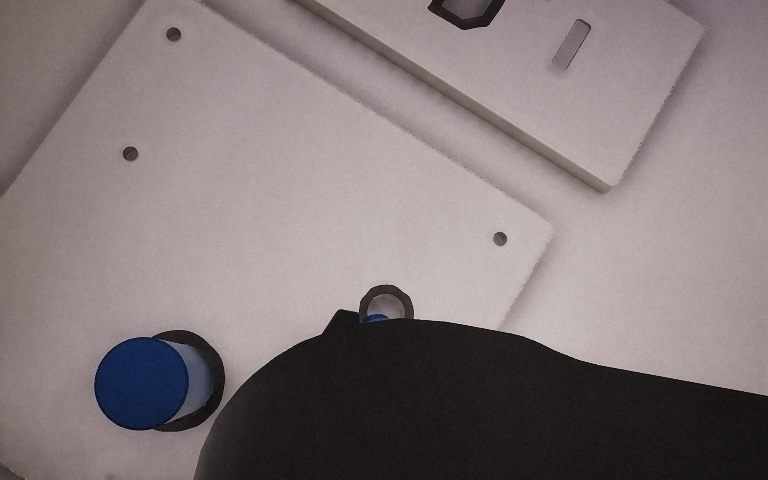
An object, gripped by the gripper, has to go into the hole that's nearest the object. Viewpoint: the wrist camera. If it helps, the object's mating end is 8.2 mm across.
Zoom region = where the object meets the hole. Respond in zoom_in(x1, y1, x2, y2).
zoom_in(270, 230, 440, 400)
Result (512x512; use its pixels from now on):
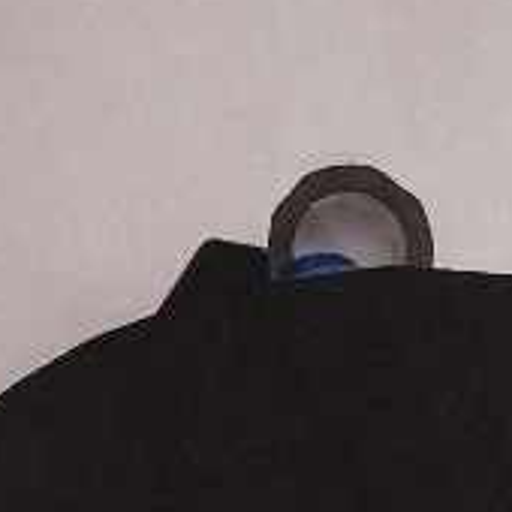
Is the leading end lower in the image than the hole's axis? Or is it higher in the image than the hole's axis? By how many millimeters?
5.4 mm lower
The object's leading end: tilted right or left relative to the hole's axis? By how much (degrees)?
Can't tell exactly from this view: probably between 23° left and 29° right. I'd look again from closer, or from another side.
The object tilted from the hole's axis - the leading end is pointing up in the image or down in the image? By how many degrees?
Hard to tell from this view: probably between 48° up and 4° down. A closer look or another angle would help.
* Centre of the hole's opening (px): (350, 249)
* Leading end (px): (320, 311)
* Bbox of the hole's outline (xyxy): [292, 190, 408, 307]
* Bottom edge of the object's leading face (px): (320, 371)
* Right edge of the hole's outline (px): (409, 249)
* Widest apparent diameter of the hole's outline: 117 px
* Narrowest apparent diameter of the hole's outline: 114 px
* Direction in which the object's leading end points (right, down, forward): [-0.07, -0.06, 1.00]
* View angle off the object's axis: 11°
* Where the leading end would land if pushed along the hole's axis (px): (299, 320)
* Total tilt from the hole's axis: 13°
